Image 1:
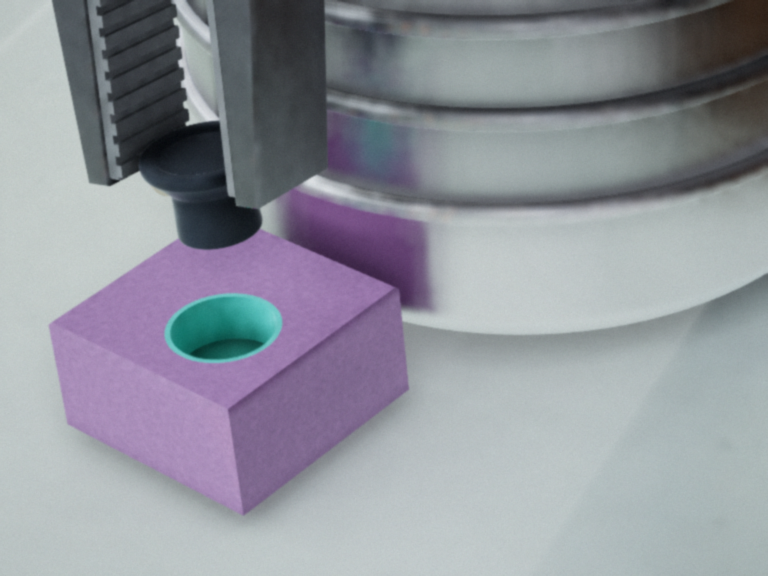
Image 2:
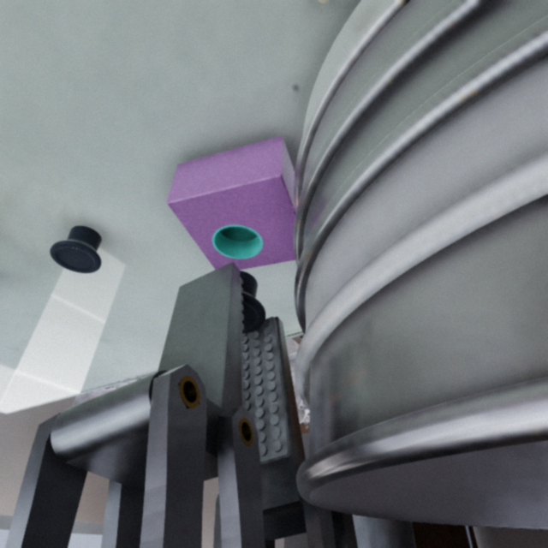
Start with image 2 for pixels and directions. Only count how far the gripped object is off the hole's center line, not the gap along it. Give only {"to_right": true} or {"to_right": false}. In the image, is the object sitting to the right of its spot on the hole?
{"to_right": true}
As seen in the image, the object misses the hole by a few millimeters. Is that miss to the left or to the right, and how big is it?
To the right, 2.2 mm
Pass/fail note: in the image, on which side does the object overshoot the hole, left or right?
Right
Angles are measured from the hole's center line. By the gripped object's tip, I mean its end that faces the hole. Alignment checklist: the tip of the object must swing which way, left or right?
left
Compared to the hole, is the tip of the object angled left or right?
Right.
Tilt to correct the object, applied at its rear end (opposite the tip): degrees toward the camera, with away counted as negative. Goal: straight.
-6.4°
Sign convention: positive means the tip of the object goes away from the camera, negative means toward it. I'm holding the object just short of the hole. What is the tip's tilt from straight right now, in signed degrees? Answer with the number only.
6.4
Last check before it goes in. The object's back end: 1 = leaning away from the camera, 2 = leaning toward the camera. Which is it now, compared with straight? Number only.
2
